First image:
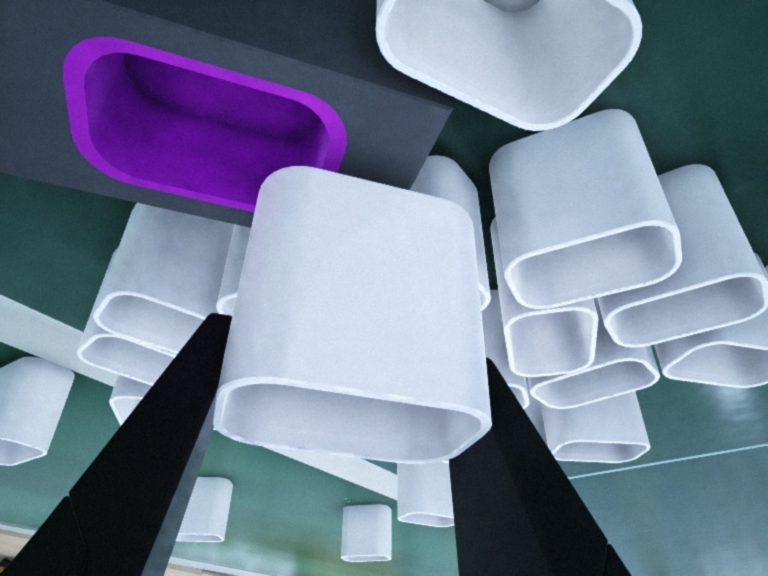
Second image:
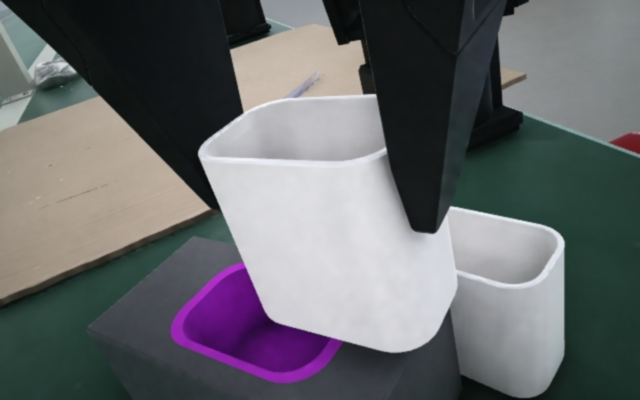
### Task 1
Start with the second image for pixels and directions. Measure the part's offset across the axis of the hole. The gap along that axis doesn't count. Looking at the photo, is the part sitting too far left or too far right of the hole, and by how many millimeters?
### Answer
Too far right, 23.1 mm

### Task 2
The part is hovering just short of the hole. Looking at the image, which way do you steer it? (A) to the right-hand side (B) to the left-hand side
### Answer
B

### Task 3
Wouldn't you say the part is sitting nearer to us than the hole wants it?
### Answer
Yes

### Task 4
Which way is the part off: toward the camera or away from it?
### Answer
Toward the camera, 23.0 mm.

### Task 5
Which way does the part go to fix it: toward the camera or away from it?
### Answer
Away from the camera, 23.0 mm.

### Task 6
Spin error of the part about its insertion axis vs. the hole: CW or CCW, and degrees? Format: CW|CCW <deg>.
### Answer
CCW 2

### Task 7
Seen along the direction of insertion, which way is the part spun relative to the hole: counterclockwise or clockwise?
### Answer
It's spun counterclockwise.
